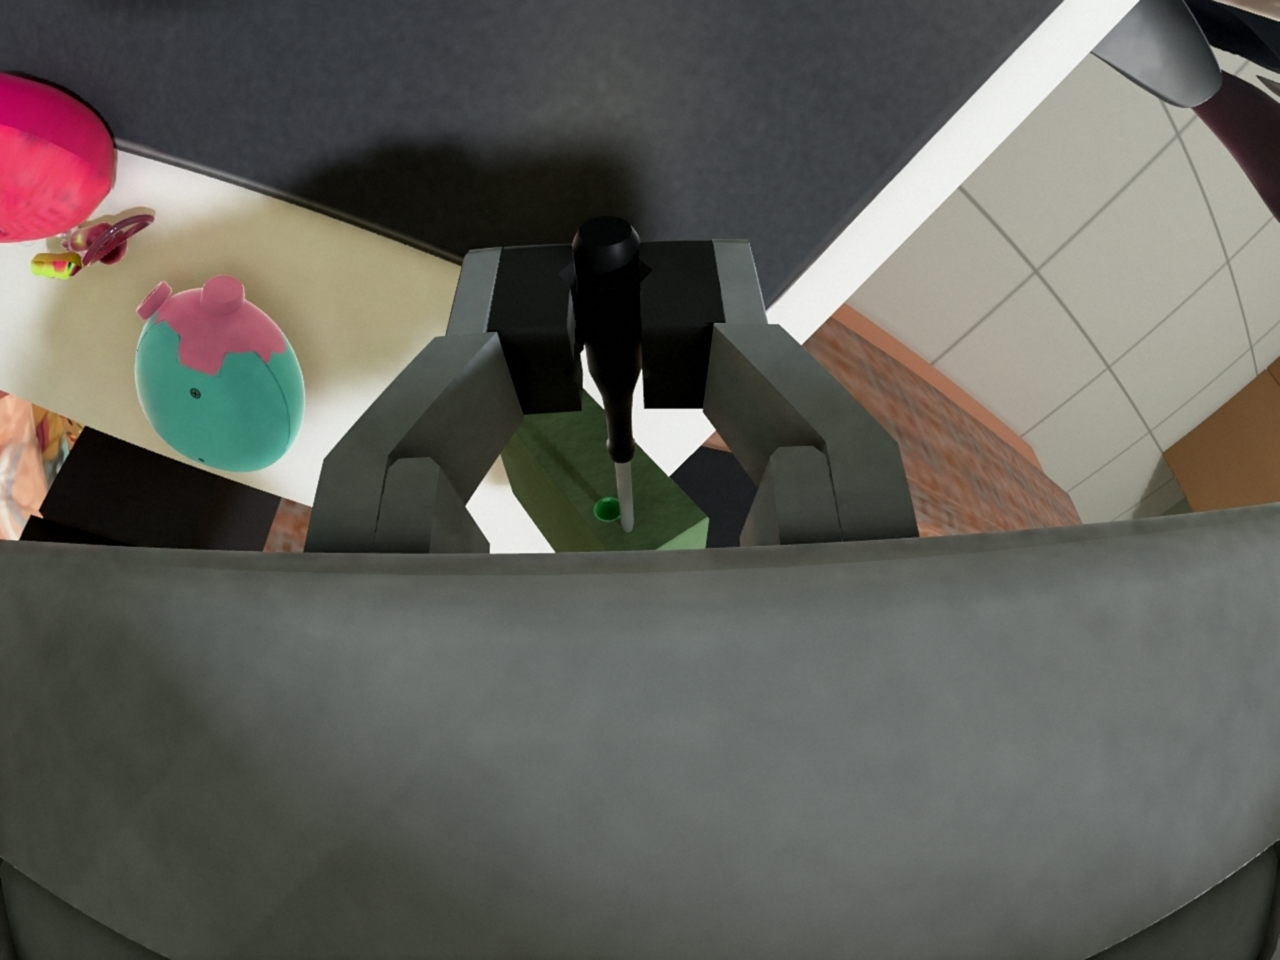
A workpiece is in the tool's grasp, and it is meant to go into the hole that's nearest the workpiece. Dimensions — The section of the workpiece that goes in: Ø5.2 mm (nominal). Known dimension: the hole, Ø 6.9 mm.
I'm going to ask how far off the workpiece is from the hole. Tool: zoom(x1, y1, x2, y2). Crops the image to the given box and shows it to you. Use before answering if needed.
zoom(550, 430, 730, 610)
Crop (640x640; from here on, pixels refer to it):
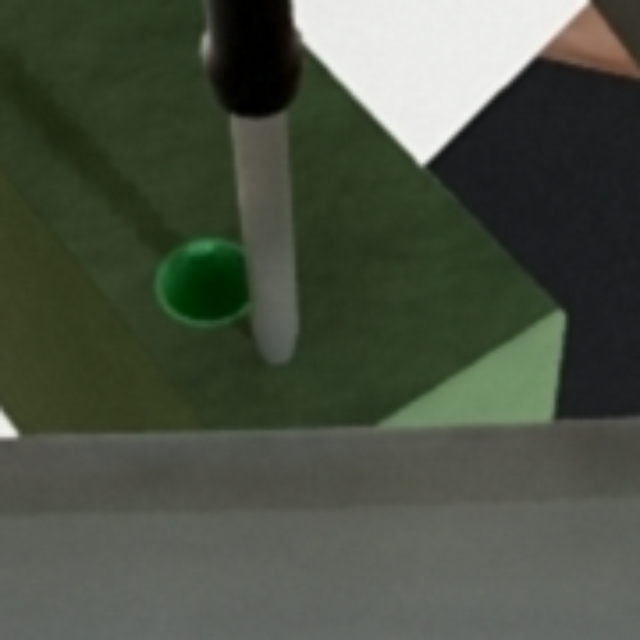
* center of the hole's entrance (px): [208, 281]
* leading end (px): [277, 358]
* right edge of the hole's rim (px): [256, 277]
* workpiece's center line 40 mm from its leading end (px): [251, 38]
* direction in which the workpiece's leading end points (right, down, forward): [0.02, 0.50, 0.86]
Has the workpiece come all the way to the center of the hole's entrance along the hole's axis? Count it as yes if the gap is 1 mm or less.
yes
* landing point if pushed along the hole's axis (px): [277, 359]
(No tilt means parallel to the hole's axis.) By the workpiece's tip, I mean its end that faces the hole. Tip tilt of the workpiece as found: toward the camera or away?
As found, the tip is tilted 8° away from the camera.
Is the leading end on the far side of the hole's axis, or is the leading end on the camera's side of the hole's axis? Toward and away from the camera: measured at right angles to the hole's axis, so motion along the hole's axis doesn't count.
camera's side
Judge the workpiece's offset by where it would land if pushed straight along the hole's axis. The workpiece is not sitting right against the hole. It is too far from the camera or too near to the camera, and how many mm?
Too near to the camera, by 7.2 mm.
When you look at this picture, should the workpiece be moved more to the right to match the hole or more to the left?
left
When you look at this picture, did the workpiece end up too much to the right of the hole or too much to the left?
right
